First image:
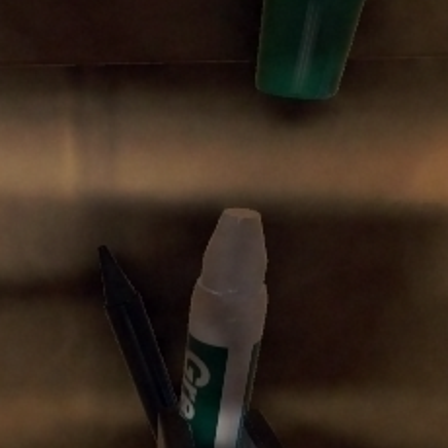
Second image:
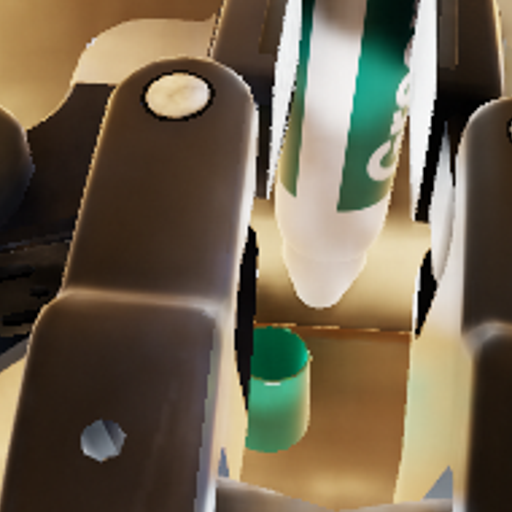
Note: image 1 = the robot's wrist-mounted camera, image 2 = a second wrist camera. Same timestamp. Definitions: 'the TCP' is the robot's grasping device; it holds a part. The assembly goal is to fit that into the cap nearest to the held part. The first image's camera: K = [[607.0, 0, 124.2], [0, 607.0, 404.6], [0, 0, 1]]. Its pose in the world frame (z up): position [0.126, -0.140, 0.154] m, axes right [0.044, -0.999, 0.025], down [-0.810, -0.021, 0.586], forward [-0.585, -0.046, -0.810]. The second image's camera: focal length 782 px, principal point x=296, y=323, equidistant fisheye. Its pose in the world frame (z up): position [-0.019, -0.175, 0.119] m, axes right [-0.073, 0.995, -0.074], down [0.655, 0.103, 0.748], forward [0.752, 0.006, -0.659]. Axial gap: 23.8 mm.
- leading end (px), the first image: x=241, y=212
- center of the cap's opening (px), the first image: x=295, y=89
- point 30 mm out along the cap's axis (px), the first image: x=267, y=232
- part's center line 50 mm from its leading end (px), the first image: x=214, y=404
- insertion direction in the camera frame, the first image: [0.05, -0.78, -0.62]
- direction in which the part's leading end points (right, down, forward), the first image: [0.04, -0.84, -0.53]
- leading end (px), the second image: x=319, y=290
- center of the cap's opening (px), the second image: x=271, y=353
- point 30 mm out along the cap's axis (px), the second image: x=280, y=242
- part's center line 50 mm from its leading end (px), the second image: x=351, y=54
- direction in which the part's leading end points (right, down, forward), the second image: [-0.07, 0.61, 0.79]
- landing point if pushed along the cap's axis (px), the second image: x=307, y=375
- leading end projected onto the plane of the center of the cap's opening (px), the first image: x=261, y=93

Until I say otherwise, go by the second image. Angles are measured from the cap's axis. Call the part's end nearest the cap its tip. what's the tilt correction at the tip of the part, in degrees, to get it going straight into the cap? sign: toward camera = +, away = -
+6°

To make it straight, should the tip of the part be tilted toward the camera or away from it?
The tip should be tilted 6° toward the camera.

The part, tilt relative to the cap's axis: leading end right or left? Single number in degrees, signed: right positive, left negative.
0

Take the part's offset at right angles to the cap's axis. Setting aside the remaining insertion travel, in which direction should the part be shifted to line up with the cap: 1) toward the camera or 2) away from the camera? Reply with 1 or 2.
2

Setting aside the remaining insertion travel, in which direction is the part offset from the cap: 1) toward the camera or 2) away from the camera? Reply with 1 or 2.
1

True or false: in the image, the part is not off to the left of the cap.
True
